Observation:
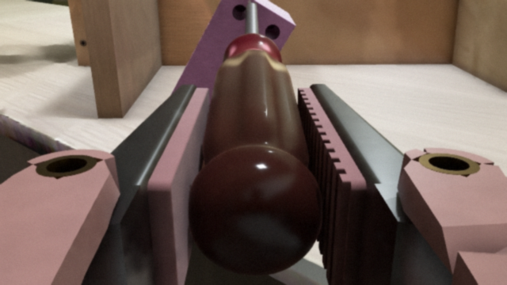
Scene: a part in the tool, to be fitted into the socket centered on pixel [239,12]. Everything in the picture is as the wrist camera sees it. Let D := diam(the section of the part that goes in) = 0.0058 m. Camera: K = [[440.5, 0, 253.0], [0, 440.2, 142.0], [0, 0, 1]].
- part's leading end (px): [251, 4]
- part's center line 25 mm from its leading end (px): [251, 14]
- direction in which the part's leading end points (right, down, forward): [-0.01, -0.47, 0.88]
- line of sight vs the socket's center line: 7°
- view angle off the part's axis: 10°
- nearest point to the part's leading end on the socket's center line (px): [239, 16]
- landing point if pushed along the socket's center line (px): [251, 1]

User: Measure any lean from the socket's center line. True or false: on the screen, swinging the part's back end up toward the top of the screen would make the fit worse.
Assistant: False

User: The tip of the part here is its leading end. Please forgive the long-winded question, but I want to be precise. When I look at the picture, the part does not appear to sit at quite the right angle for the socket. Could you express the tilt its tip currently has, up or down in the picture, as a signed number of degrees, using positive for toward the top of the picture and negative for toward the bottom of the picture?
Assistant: +4°

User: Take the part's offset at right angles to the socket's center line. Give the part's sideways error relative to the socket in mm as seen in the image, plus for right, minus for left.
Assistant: +6.7 mm

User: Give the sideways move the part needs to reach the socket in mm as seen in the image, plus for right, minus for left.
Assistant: -6.7 mm

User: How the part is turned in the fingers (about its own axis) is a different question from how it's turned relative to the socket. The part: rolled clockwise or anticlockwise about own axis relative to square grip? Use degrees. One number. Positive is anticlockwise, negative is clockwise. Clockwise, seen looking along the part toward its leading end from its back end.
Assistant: -21

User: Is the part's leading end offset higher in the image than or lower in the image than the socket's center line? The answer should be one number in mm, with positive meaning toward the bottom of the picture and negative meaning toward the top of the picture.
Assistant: -6.0

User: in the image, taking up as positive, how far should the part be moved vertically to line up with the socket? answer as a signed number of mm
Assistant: -6.0 mm

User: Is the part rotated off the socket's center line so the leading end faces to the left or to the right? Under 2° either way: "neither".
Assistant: neither

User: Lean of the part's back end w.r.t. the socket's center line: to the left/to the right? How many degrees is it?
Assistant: 0°
